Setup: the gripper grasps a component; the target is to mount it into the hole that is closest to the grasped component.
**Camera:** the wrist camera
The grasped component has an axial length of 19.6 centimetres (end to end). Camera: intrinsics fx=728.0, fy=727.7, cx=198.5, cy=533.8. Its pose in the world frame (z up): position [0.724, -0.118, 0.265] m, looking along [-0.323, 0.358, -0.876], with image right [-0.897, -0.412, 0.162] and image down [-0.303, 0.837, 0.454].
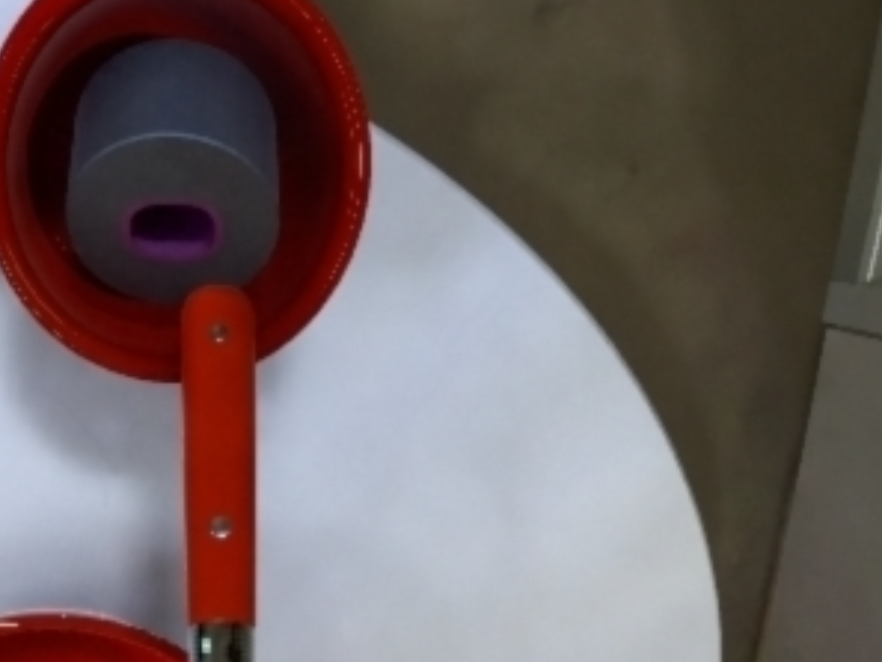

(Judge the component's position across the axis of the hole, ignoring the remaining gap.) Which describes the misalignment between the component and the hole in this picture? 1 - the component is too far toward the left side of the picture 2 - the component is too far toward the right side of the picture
2
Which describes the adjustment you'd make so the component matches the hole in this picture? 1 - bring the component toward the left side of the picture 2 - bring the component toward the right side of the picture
1
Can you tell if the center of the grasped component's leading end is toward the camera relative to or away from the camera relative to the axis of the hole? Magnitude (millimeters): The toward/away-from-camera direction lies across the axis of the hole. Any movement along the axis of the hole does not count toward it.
away, 7.5 mm
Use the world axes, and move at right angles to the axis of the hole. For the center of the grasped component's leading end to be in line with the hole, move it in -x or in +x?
+x
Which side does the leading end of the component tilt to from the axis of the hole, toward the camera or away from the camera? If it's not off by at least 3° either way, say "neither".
neither
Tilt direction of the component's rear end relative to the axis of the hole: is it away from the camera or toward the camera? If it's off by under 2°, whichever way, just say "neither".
neither
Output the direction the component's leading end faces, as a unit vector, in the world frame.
[0.14, -0.61, -0.78]
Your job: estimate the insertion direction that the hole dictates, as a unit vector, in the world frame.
[0.13, -0.62, -0.77]
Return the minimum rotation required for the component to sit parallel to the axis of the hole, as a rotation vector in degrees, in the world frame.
[0, 0, 0]
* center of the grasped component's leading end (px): (217, 291)
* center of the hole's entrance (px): (172, 231)
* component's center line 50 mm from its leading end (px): (219, 465)
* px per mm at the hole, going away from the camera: 3.2
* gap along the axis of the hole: 11.9 mm
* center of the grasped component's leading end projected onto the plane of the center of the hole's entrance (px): (217, 255)
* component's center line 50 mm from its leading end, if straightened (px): (216, 466)
